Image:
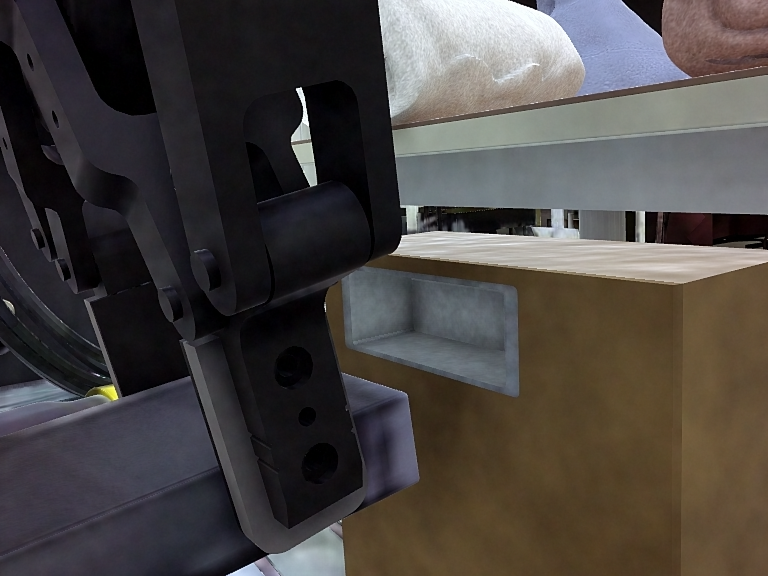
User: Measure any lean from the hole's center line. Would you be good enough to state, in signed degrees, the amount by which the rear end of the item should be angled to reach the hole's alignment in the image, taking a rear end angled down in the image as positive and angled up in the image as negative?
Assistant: -6°
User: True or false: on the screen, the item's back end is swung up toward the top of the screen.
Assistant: False
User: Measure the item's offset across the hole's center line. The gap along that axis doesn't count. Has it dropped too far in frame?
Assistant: Yes
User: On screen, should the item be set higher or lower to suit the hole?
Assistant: higher
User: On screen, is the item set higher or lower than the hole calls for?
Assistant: lower
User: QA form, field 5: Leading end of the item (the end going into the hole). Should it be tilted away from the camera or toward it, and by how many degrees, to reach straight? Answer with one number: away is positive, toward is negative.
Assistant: 2°
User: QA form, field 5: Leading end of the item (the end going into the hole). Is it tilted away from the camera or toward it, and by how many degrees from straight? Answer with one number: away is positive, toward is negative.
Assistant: -2°
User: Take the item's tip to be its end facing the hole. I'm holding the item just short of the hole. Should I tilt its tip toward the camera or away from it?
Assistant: Away from the camera.
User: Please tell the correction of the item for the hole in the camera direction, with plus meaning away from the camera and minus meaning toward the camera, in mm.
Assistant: -3.6 mm
